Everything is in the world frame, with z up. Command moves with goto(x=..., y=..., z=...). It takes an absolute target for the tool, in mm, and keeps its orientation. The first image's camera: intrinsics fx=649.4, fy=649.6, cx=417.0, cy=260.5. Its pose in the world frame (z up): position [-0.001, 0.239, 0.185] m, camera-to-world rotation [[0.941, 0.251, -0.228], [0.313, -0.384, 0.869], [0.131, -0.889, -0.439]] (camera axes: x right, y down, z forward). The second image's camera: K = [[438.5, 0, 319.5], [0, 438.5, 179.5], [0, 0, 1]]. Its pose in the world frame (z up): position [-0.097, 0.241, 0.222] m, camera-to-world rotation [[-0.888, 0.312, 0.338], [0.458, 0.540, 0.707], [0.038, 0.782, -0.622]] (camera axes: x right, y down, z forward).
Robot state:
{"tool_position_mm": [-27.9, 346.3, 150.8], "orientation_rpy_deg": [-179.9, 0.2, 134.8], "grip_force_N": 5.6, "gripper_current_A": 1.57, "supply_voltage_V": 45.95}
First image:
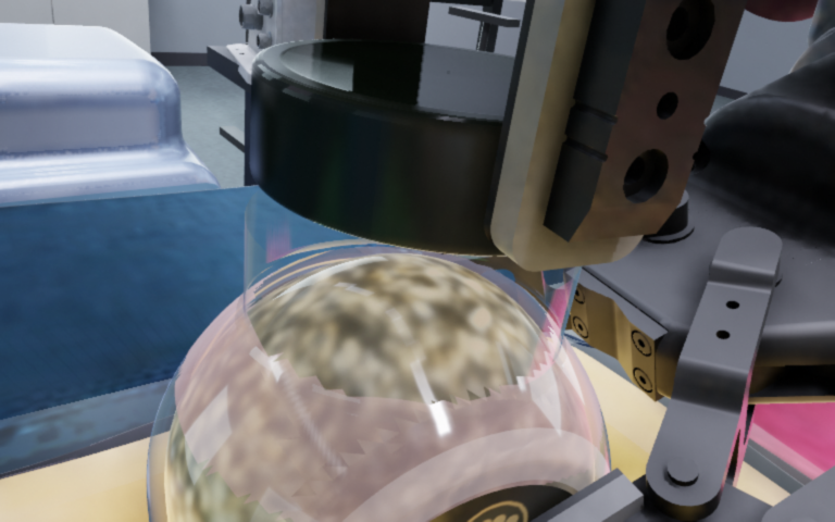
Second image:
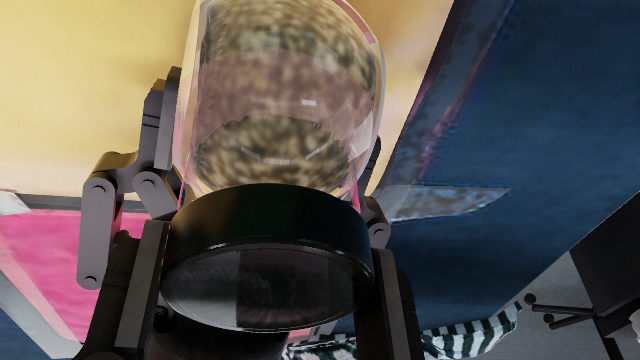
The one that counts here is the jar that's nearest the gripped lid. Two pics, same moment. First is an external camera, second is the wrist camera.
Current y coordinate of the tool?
346.3
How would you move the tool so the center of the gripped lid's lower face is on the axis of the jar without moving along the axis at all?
goto(x=-29.5, y=343.4, z=150.8)
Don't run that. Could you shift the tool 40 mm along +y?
goto(x=-27.9, y=386.3, z=150.8)
